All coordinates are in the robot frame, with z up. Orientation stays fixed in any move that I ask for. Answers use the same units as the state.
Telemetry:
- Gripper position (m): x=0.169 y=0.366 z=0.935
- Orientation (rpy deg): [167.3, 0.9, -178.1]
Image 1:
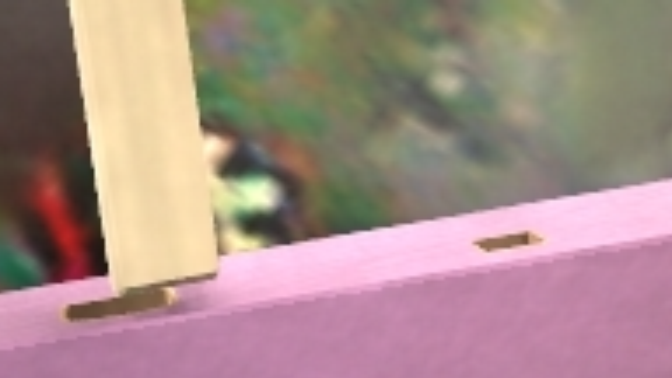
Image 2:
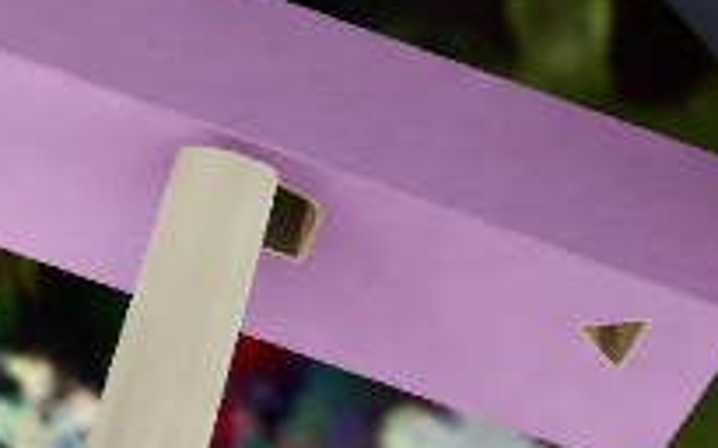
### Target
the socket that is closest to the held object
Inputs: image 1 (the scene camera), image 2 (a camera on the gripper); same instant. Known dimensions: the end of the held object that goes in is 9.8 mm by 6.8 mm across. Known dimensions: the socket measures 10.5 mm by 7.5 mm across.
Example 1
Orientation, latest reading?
[167.3, 0.9, -178.1]
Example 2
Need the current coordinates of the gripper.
x=0.169 y=0.366 z=0.935
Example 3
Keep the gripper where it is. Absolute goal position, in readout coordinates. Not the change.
x=0.169 y=0.366 z=0.935
